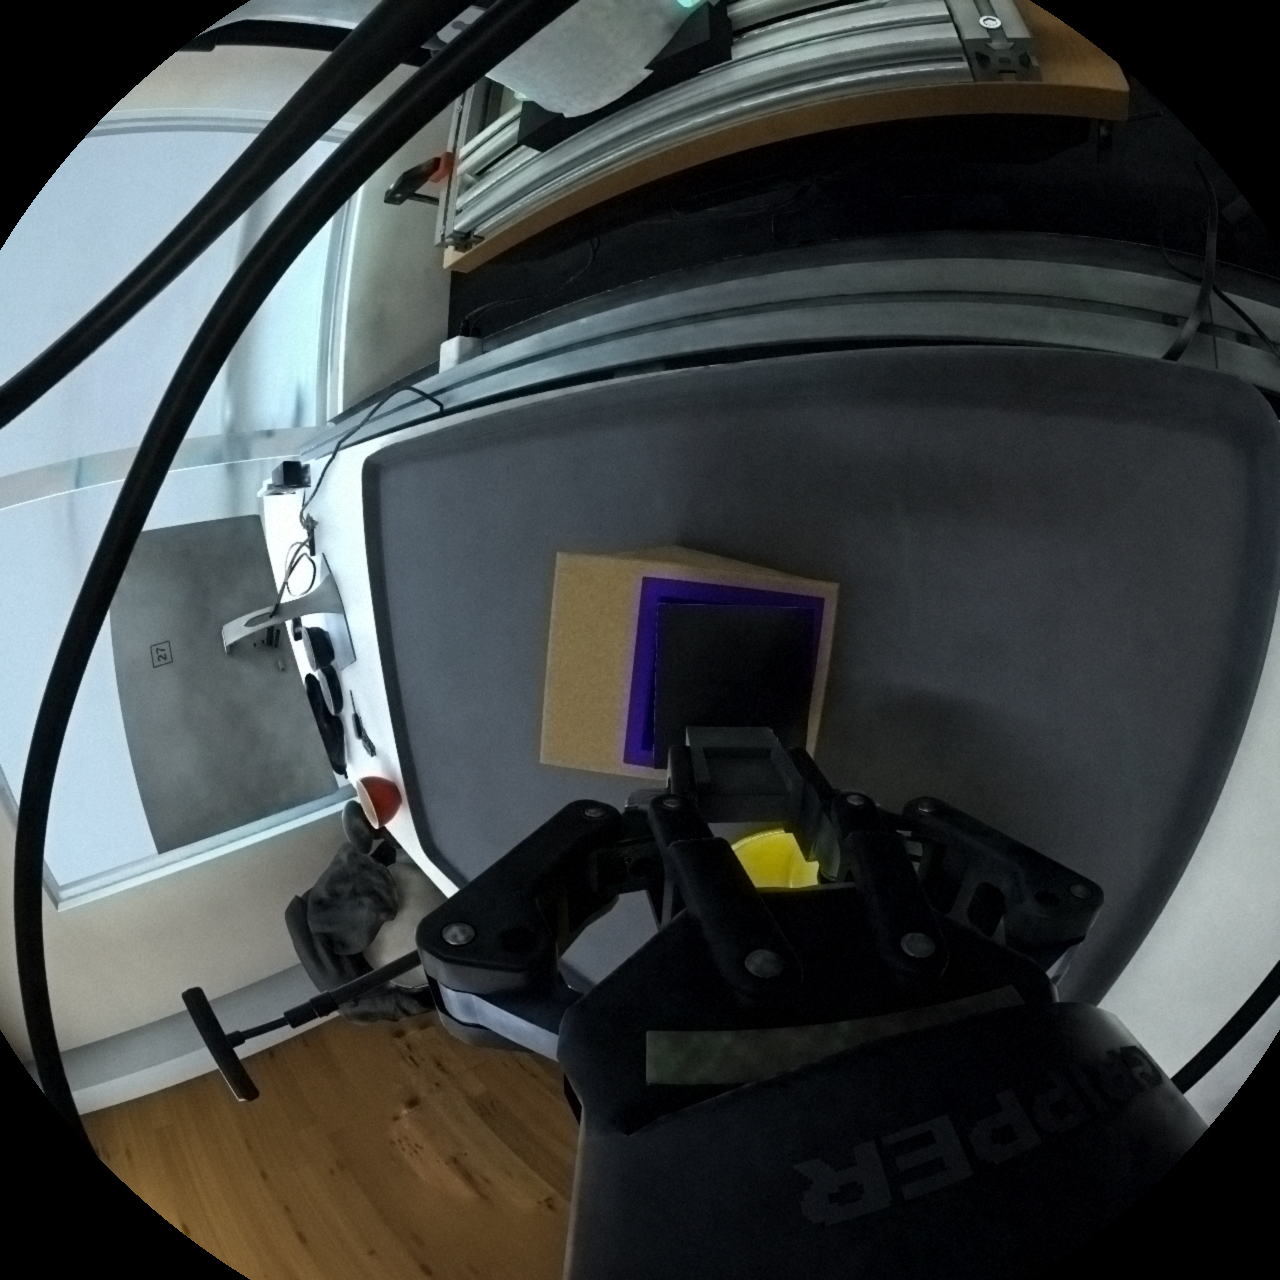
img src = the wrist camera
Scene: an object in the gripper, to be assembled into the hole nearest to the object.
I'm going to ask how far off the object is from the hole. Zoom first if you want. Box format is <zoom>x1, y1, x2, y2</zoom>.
<zoom>530, 510, 900, 880</zoom>
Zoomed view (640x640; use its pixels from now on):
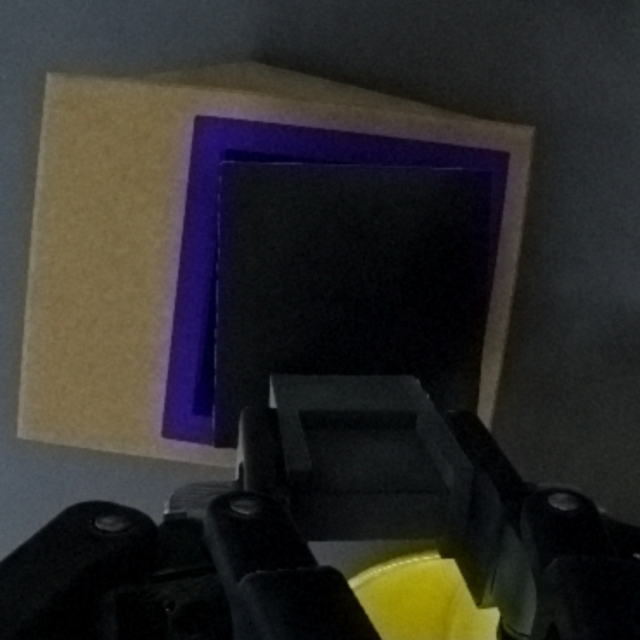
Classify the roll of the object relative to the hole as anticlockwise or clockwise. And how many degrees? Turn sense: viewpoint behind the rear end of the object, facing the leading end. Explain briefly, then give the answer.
Across its leading end, its midline runs from x=216, y=303 to x=478, y=307
Matched to the hole, that would run from x=217, y=292 to x=477, y=317
So it's rolled about 5° anticlockwise
So: Anticlockwise, 5°
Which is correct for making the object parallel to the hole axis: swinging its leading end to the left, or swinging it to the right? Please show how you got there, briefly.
Leading end at x=350, y=305
50 mm back along its center line: x=396, y=381
If it were straight, that would be at x=380, y=362
The difference has a component of 16.7 px to the right
At about 6.07 px/mm, that's 16.7 / 6.07 = 2.8 mm
Its rear end leans asin(2.8 / 50) = 3° that way, so its leading end points to the left
So: Right
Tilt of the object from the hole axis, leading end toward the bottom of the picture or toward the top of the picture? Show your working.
Leading end at x=350, y=305
50 mm back along its center line: x=396, y=381
If it were straight, that would be at x=380, y=362
The difference has a component of 19.9 px toward the bottom of the picture
At about 5.96 px/mm, that's 19.9 / 5.96 = 3.3 mm
Its rear end leans asin(3.3 / 50) = 4° that way, so its leading end points toward the top of the picture
So: Up
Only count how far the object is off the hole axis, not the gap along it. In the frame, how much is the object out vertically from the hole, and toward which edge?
1.3 mm, toward the top edge
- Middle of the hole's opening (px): x=335, y=300
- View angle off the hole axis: 11°
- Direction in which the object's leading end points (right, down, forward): [0.03, -0.16, 0.99]
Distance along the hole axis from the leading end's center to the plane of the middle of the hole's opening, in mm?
Can't tell exactly from nearly end-on: about 0 to 17 mm. A look from the side would settle it.
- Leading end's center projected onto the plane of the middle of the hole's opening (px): x=344, y=294
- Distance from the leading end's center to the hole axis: 2.6 mm
